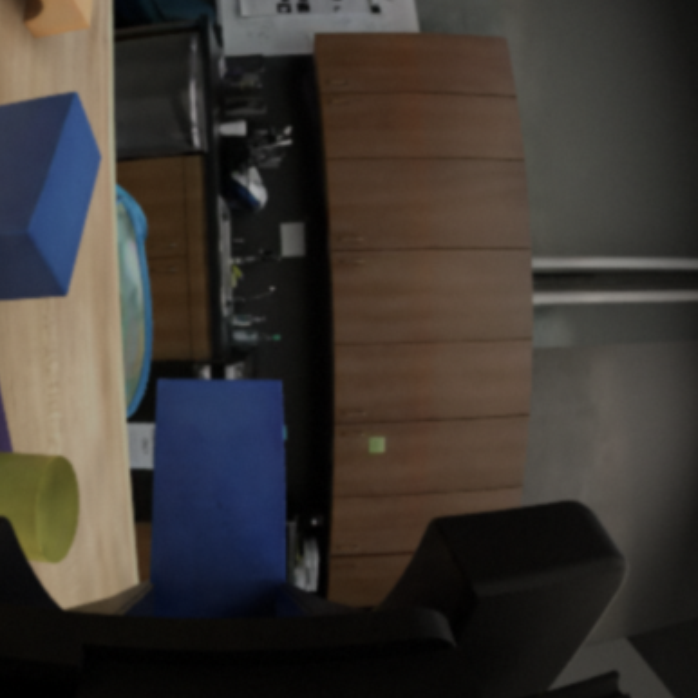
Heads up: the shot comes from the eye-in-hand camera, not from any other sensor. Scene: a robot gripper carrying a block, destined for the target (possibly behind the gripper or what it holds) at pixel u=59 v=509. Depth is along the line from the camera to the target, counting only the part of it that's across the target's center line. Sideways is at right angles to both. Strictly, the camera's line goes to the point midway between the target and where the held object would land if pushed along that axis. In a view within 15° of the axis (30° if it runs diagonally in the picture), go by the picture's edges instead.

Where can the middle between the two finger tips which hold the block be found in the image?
[212, 591]
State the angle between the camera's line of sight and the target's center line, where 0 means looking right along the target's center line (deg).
67 deg
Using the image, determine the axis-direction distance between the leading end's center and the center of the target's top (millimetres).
35.8 mm
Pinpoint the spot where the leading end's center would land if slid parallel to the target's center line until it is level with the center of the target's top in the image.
[65, 509]
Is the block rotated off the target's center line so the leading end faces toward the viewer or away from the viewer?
toward
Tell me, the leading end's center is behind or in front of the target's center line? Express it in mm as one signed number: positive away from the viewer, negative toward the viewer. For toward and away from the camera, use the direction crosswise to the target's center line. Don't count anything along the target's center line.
+4.6
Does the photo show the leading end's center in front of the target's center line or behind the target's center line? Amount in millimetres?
behind, 4.6 mm
